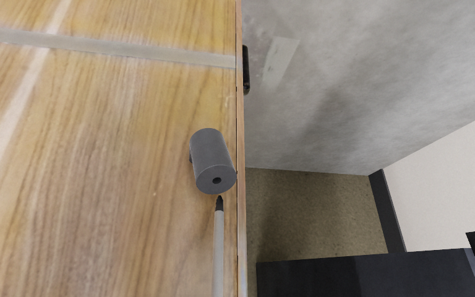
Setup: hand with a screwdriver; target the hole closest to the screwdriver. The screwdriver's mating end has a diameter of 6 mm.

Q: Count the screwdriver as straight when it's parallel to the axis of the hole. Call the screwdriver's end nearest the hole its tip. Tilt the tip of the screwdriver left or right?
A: Left
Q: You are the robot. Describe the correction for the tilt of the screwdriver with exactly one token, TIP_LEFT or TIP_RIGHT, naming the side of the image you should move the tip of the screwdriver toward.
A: TIP_LEFT
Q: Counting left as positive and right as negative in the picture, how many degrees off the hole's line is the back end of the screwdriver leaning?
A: 13°
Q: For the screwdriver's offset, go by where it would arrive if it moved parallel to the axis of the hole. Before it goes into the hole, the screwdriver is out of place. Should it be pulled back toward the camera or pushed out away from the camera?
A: Pulled back
